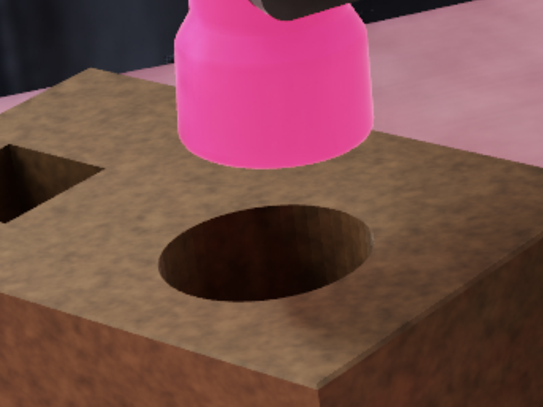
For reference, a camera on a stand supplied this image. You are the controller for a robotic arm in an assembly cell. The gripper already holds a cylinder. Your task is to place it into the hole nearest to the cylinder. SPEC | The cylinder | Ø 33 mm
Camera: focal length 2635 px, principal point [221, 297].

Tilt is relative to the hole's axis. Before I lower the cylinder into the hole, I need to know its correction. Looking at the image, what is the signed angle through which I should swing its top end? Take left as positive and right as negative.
4°
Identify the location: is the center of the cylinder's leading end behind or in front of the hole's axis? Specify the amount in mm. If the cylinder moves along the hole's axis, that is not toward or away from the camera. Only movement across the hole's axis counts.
14.9 mm in front
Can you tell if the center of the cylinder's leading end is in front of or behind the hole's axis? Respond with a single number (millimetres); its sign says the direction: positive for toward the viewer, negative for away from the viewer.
+14.9
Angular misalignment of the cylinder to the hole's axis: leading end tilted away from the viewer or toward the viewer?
toward
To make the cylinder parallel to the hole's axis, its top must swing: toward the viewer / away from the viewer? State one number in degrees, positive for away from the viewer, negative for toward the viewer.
-2
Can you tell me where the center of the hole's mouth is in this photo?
[265, 251]
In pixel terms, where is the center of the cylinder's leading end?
[276, 136]
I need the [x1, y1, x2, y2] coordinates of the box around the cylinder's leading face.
[180, 102, 372, 172]
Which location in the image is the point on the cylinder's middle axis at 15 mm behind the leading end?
[271, 52]
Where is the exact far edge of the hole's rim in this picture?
[260, 206]
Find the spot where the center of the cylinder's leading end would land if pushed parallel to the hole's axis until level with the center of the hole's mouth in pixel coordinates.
[296, 284]
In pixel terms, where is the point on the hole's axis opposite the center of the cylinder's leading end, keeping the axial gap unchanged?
[245, 106]
